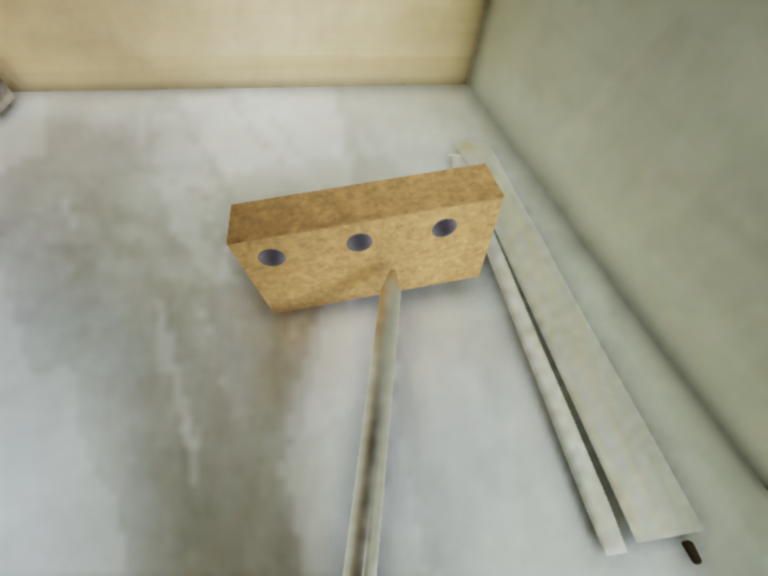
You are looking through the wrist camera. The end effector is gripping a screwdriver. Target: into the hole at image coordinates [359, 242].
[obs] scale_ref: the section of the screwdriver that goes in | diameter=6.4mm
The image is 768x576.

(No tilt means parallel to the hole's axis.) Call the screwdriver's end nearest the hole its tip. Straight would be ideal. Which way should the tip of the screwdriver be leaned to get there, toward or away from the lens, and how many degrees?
Toward the lens, 3°
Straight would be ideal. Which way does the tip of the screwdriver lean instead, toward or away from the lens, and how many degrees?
Away from the lens, 3°
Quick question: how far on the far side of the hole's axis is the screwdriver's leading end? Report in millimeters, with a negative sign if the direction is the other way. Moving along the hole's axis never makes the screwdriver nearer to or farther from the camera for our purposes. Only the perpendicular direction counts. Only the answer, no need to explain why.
9.0
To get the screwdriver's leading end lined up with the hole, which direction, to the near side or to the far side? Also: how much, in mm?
Near side, 9.0 mm
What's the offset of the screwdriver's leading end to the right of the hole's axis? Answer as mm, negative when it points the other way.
8.4
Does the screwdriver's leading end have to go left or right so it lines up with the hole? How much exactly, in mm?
Left, 8.4 mm
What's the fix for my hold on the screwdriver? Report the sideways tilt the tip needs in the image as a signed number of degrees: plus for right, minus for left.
-16°
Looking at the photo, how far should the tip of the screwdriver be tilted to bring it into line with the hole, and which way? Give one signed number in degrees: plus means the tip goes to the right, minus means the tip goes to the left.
-16°
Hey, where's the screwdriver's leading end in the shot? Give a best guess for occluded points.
(392, 270)
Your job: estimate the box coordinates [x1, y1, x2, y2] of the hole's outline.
[347, 234, 371, 250]
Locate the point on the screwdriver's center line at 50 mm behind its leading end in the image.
(375, 437)
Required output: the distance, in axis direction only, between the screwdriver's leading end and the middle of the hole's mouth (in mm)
6.8 mm
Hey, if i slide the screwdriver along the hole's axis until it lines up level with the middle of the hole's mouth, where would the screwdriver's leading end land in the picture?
(389, 255)
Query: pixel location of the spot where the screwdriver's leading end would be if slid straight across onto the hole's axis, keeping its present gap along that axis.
(362, 259)
